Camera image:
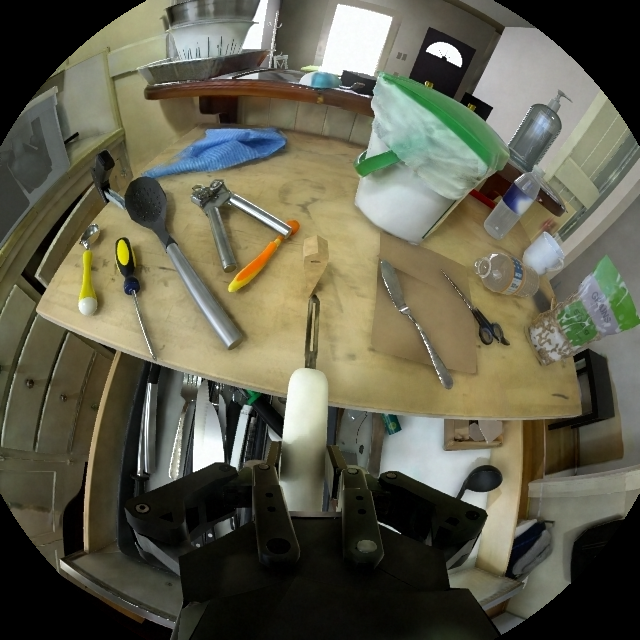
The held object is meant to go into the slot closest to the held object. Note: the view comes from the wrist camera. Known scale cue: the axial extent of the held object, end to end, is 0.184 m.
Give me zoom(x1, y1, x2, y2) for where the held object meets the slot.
zoom(250, 230, 360, 340)
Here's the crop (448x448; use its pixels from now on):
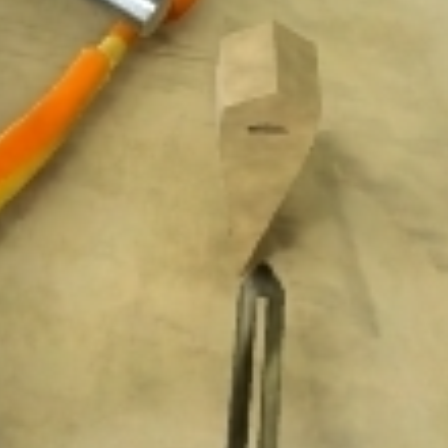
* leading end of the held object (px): (264, 262)
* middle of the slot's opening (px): (268, 128)
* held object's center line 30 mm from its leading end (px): (254, 383)
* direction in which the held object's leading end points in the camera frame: [0.06, -0.85, 0.52]
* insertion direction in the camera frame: [-0.04, -0.89, 0.46]
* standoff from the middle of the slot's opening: 41 mm
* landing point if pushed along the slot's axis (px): (259, 115)
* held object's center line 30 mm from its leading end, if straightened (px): (269, 388)
